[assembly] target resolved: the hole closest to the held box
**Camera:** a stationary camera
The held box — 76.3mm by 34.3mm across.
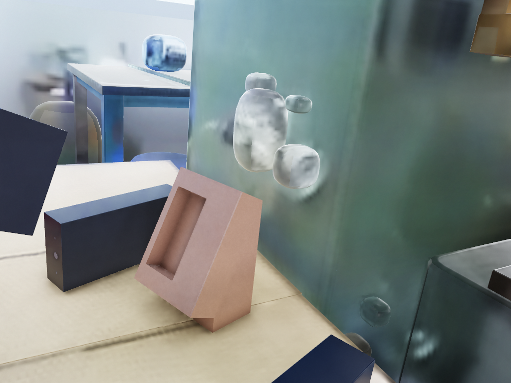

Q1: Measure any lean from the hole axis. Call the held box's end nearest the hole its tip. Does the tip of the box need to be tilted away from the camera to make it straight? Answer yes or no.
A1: yes

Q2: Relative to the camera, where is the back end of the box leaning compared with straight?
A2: Away from the camera

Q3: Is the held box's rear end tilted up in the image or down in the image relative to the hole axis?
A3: Down

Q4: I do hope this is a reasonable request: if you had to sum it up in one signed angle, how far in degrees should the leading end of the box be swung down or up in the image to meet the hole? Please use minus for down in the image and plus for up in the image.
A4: -2°

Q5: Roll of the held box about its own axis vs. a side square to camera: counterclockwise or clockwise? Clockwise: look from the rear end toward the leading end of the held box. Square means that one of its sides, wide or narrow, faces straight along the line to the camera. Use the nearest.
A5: Clockwise

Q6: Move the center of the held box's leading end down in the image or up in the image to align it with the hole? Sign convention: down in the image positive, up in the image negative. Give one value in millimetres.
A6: 14

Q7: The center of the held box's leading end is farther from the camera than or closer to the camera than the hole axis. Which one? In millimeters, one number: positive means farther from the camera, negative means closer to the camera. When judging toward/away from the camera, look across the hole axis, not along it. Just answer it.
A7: 12

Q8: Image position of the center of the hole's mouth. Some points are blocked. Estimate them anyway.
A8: [175, 232]

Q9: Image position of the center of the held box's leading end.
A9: [40, 178]

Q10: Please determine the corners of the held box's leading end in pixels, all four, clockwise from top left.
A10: [48, 125], [68, 131], [32, 236], [15, 222]

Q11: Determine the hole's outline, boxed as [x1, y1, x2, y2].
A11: [145, 186, 206, 280]

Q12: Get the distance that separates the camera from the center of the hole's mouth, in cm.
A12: 43.1 cm

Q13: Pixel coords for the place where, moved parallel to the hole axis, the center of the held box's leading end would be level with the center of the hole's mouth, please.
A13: [170, 215]

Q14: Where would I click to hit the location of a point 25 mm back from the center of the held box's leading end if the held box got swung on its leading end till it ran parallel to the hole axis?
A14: [6, 169]
